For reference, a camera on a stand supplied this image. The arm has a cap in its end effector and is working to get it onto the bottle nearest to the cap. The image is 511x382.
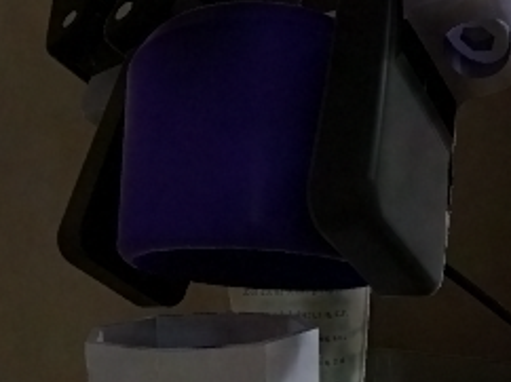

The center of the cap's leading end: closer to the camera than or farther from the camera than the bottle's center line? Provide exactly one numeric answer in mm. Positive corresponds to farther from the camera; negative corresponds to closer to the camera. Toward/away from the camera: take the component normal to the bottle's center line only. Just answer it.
-0.7
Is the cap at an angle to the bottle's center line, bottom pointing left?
yes
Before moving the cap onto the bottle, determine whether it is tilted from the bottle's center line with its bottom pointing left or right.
left
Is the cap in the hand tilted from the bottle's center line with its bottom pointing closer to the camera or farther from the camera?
closer
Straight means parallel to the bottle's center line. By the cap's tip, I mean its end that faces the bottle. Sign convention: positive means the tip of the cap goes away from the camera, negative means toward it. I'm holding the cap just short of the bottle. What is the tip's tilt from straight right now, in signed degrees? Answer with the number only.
-12
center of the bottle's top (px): (199, 328)
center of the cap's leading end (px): (256, 274)
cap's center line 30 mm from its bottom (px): (261, 60)
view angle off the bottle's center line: 81 degrees
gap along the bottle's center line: 6.7 mm
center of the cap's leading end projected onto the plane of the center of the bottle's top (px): (258, 326)
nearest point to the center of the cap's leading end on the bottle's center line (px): (196, 276)
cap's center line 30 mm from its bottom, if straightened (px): (236, 44)
